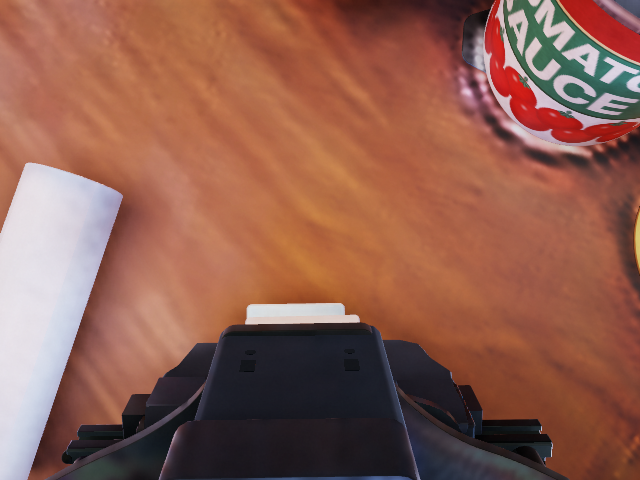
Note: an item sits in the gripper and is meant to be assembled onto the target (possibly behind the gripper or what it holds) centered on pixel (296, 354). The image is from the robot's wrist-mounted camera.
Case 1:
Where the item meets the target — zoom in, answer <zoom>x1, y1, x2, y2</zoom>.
<zoom>200, 240, 400, 440</zoom>
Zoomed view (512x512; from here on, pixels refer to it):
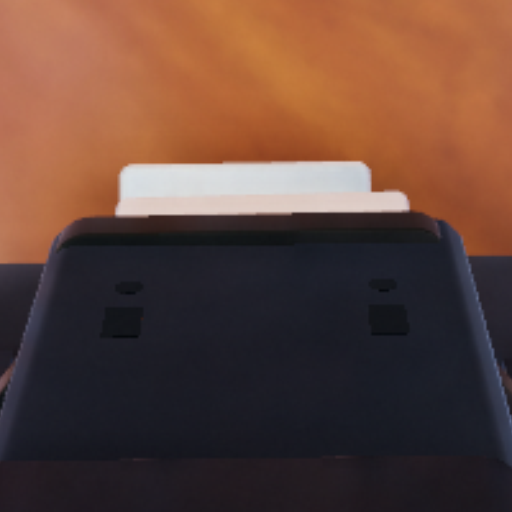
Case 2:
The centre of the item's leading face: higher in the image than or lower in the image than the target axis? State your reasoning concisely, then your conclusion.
Leading end at (265, 319), target at (245, 292)
Gap along the axis ≈ 11.4 mm
Pushed straight on, it lands at (266, 314)
Its miss has a component of 22.2 px down in the image
Scale that way ≈ 8.72 px/mm
Offset = 22.2 / 8.72 = 2.5 mm
Answer: lower
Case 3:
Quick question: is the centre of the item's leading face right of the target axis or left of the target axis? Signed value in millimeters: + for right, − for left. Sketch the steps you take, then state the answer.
Leading end at (265, 319), target at (245, 292)
Gap along the axis ≈ 11.4 mm
Pushed straight on, it lands at (266, 314)
Its miss has a component of 20.5 px right
Scale that way ≈ 8.61 px/mm
Offset = 20.5 / 8.61 = 2.4 mm
Answer: 2.4
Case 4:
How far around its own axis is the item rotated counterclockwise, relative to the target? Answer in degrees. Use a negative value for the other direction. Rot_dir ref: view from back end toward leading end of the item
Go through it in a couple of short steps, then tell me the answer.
Across its leading end, its midline runs from (122, 322) to (407, 315)
Matched to the target, that would run from (122, 320) to (407, 317)
So it's rolled about 1° counterclockwise
Answer: 1
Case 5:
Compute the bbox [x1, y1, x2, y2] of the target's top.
[117, 160, 375, 426]
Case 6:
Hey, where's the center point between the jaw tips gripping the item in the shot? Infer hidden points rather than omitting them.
(264, 314)
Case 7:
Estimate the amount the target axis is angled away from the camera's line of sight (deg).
2°
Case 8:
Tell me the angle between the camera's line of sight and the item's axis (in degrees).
24°
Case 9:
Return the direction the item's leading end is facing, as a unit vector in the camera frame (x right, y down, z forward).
[-0.02, -0.24, 0.97]
